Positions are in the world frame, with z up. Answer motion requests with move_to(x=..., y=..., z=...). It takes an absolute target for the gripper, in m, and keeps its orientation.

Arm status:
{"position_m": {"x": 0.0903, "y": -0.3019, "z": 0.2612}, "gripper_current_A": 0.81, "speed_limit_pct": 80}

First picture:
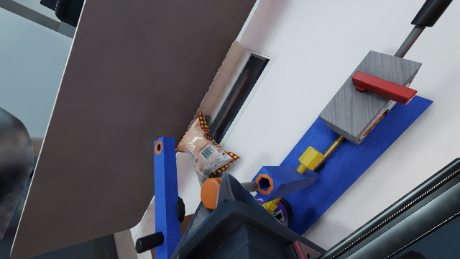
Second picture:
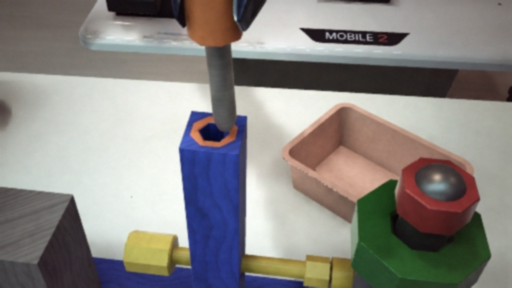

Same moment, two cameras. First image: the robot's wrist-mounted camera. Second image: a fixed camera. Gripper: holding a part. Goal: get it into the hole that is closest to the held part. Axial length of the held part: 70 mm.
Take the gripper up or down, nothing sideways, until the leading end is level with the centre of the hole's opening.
move_to(x=0.0903, y=-0.3019, z=0.2552)
